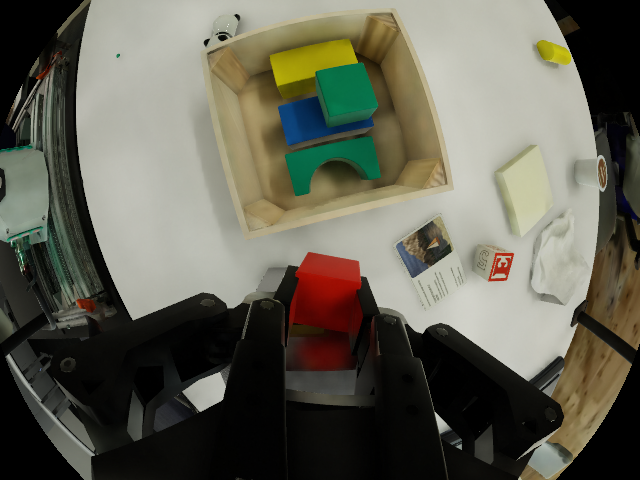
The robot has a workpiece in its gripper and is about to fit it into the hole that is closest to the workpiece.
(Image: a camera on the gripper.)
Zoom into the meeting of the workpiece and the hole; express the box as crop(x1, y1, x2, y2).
crop(230, 190, 450, 410)
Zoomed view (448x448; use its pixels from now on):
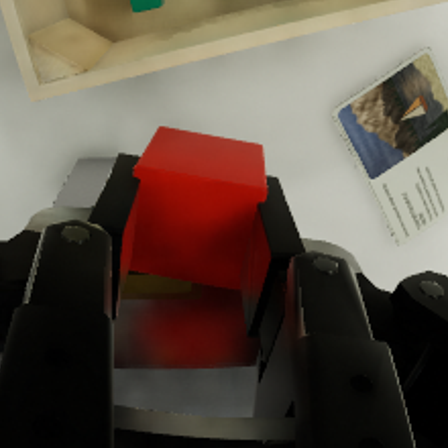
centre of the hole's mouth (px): (136, 259)
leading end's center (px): (189, 249)
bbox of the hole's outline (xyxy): [72, 229, 191, 292]
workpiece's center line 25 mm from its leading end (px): (204, 165)
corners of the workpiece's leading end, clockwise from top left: (146, 213), (243, 231), (242, 293), (122, 269)
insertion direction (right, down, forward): [0.03, 0.97, 0.26]
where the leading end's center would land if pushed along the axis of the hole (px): (189, 265)
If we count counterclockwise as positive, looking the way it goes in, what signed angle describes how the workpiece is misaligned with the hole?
-7.4°
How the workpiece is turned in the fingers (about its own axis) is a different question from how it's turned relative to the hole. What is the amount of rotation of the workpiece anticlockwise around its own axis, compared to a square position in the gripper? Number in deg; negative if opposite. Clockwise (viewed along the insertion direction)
-5.9
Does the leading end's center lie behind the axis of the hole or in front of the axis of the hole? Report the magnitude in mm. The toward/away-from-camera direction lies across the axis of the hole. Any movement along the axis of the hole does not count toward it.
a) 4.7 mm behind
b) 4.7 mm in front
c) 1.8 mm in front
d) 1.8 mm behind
b
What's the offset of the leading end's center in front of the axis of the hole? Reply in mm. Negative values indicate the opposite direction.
4.7
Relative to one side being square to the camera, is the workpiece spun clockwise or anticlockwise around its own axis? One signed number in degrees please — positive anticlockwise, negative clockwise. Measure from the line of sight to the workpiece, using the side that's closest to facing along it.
-1.0
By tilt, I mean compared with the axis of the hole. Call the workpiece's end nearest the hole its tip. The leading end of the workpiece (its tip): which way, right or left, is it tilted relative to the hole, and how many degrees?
Left, 10.0°
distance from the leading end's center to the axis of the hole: 15.3 mm
